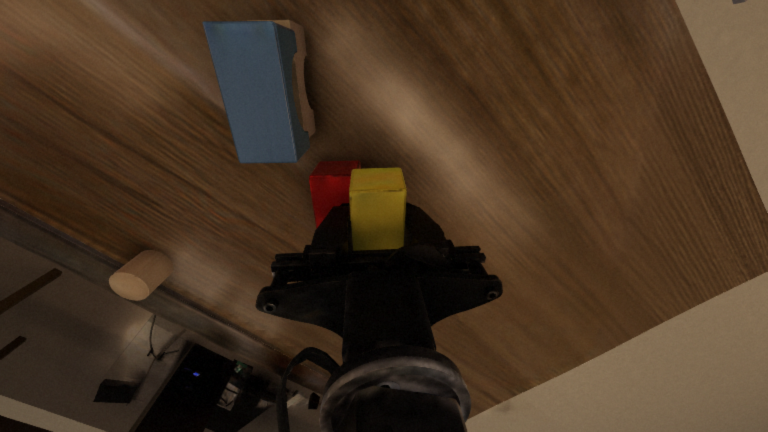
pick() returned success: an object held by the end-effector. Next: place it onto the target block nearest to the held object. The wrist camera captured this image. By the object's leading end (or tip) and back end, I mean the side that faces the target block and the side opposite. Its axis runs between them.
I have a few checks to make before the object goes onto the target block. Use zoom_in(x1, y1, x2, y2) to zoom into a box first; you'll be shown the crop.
zoom_in(310, 120, 530, 340)
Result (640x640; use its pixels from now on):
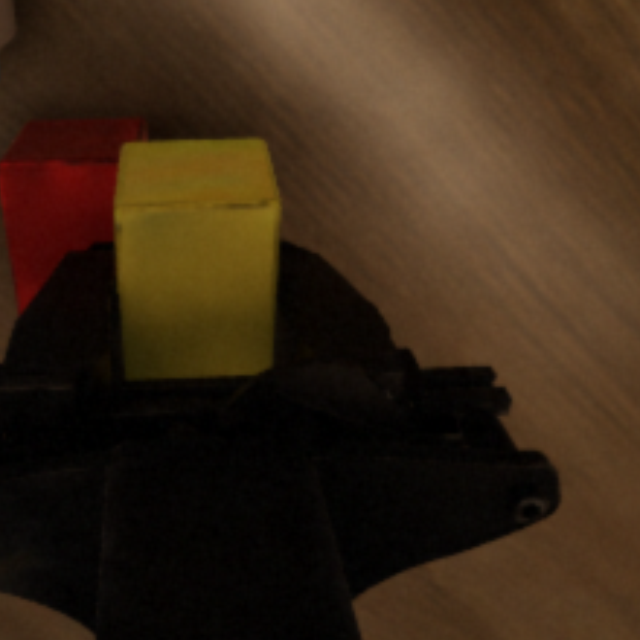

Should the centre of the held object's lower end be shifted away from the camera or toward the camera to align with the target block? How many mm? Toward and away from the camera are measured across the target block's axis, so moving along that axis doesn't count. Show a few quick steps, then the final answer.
Leading end at (193, 267), target block at (78, 285)
Gap along the axis ≈ 7.4 mm
Pushed straight on, it lands at (194, 252)
Its miss has a component of 53.5 px toward the camera
Scale that way ≈ 3.85 px/mm
Offset = 53.5 / 3.85 = 13.9 mm
So: Away, 13.9 mm

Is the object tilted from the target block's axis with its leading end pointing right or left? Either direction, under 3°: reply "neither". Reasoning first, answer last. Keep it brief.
Leading end at (193, 267)
20 mm back along its center line: (197, 319)
If it were straight, that would be at (191, 313)
The difference has a component of 7.8 px right
At about 5.03 px/mm, that's 7.8 / 5.03 = 1.6 mm
Its back end leans asin(1.6 / 20) = 5° that way, so its leading end points left
So: Left

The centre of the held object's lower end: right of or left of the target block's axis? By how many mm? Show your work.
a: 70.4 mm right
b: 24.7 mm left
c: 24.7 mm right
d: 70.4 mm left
Leading end at (193, 267), target block at (78, 285)
Gap along the axis ≈ 7.4 mm
Pushed straight on, it lands at (194, 252)
Its miss has a component of 107.9 px right
Scale that way ≈ 4.37 px/mm
Offset = 107.9 / 4.37 = 24.7 mm
So: c

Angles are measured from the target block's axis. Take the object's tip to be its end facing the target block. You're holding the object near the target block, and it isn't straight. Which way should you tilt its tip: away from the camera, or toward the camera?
away

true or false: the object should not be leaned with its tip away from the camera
false

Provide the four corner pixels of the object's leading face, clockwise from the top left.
(118, 138), (266, 136), (256, 373), (132, 377)

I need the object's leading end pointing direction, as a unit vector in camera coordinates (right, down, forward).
[-0.07, -0.53, 0.84]

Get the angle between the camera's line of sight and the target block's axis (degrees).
30°
